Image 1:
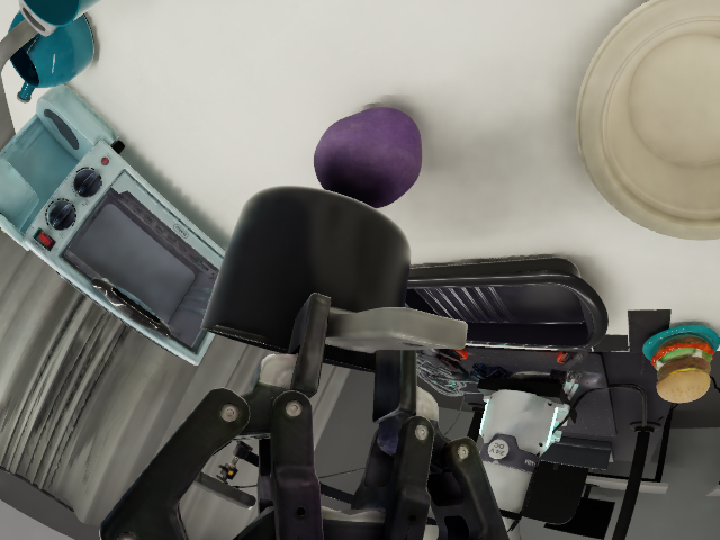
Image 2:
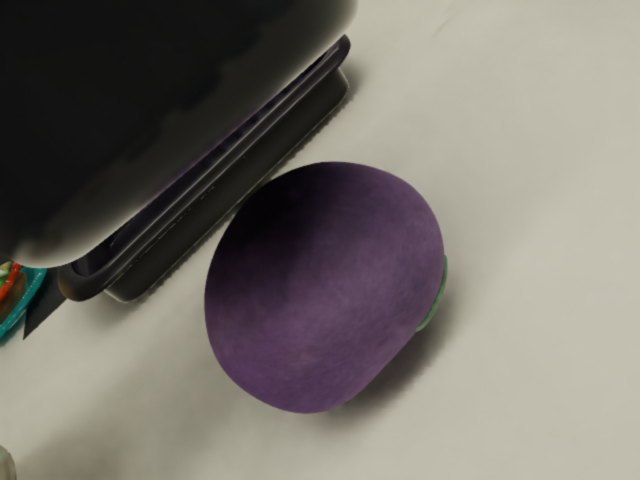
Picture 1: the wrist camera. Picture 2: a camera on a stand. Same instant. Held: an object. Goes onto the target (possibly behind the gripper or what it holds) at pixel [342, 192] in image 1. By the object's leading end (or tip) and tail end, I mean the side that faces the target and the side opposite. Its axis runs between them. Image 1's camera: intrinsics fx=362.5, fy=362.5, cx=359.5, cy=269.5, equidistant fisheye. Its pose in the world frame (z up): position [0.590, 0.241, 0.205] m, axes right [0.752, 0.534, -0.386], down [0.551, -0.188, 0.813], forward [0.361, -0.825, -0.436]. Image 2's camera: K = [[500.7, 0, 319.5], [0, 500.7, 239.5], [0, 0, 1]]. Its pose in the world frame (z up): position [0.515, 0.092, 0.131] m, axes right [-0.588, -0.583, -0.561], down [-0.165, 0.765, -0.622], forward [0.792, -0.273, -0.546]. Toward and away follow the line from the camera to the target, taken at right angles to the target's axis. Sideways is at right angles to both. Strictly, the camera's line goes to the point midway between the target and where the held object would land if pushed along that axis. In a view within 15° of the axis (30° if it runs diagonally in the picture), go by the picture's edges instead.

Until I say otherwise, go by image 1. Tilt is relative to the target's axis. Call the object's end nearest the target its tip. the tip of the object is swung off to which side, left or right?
left

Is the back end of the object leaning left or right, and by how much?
Right, 13°

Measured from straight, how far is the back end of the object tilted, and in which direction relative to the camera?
10°, away from the camera

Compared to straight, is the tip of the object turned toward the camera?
Yes

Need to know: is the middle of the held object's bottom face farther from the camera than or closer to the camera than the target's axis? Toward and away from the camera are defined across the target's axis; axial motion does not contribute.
farther
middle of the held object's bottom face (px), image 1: x=329, y=221
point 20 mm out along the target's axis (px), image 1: x=329, y=215
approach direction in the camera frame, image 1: [0.39, -0.81, 0.44]
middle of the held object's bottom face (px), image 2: x=215, y=141
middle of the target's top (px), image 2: x=262, y=205
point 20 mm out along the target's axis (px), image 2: x=213, y=154
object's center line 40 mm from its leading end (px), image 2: x=101, y=9
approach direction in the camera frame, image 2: [0.56, 0.62, 0.55]
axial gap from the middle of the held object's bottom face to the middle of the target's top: 21 mm
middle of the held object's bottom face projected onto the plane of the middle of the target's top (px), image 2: x=265, y=195
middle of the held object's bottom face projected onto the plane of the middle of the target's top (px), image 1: x=343, y=196
